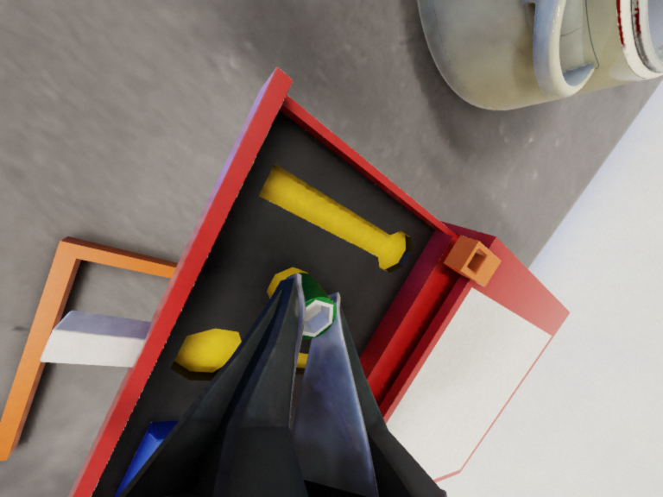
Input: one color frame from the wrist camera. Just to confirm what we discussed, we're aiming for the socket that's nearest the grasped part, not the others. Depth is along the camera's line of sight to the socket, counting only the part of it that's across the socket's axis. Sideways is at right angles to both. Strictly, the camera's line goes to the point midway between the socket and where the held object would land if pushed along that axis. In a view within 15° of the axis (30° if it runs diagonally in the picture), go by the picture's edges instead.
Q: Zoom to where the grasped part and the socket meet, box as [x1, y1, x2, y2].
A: [230, 220, 350, 340]
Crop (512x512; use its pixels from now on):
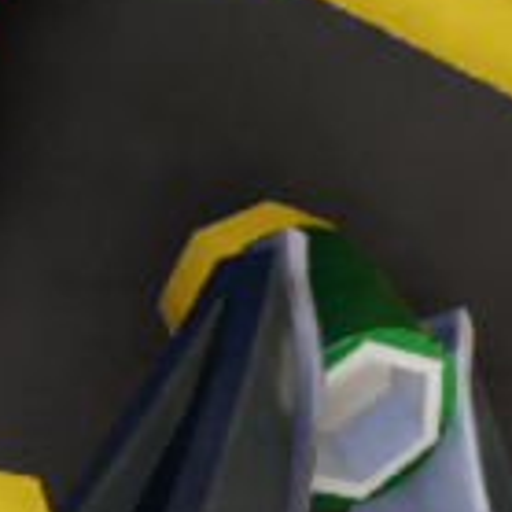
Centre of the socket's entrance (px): (259, 292)
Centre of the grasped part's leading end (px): (288, 304)
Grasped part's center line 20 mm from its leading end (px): (350, 399)
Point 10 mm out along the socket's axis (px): (282, 331)
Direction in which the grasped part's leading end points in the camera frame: [-0.45, -0.36, 0.82]
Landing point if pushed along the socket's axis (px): (269, 274)
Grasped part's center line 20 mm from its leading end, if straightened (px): (347, 396)
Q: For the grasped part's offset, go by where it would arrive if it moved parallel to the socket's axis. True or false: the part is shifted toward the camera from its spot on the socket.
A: True
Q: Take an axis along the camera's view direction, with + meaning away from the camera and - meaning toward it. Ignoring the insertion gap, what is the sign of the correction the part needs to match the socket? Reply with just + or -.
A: +
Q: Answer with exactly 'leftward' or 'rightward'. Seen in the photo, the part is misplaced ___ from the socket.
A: rightward
